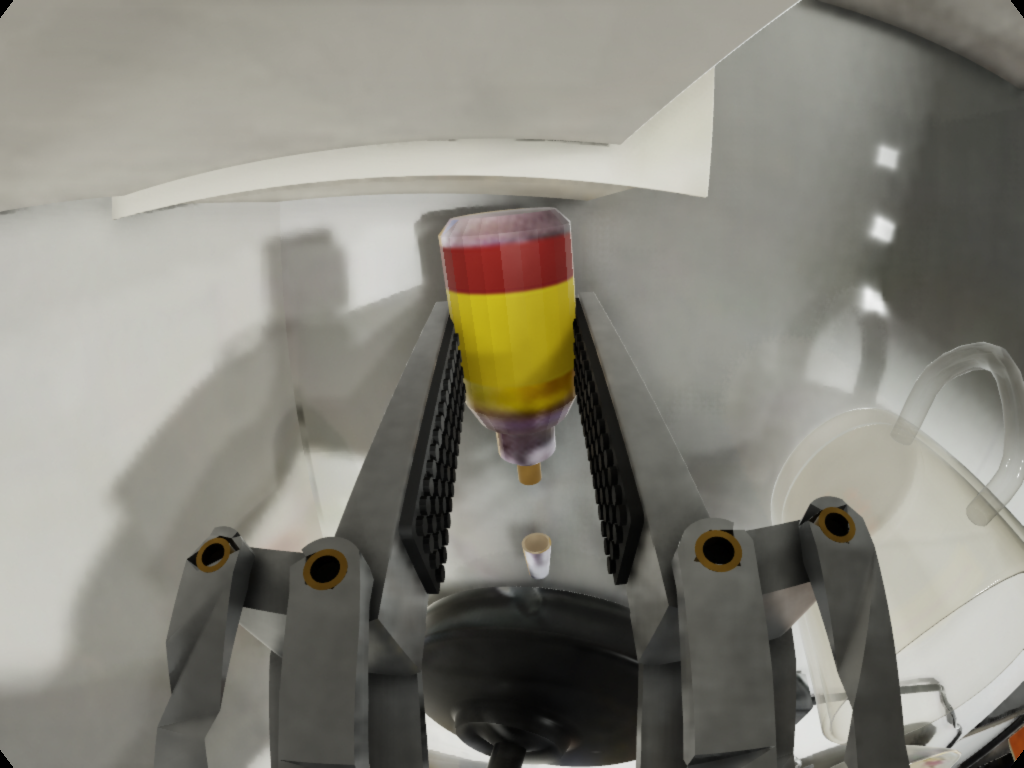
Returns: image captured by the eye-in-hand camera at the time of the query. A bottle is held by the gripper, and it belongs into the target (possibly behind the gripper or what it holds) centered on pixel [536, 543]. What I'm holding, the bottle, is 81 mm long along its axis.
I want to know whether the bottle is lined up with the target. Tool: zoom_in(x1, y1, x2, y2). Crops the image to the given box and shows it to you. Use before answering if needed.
zoom_in(430, 340, 680, 590)
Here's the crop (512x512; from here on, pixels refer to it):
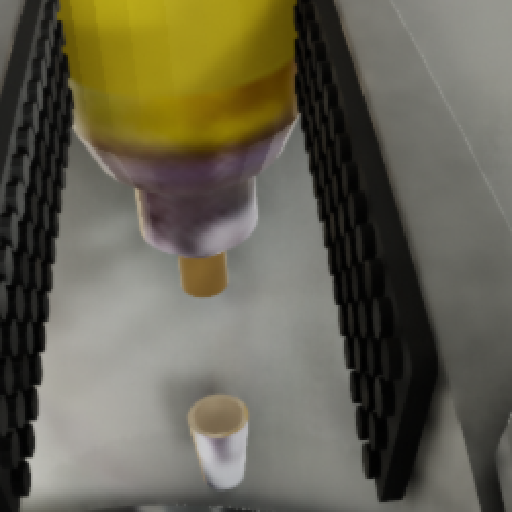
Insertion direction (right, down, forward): [0.09, 0.90, 0.42]
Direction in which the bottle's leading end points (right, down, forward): [0.10, 0.90, 0.43]
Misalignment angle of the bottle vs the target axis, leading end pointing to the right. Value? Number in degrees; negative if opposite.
0
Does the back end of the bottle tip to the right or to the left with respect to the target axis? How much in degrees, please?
0 degrees
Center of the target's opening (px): (218, 416)
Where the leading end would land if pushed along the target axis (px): (216, 415)
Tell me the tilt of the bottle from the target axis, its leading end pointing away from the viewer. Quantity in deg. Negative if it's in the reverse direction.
+1
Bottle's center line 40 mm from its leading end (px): (181, 45)
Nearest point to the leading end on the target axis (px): (206, 282)
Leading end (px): (205, 282)
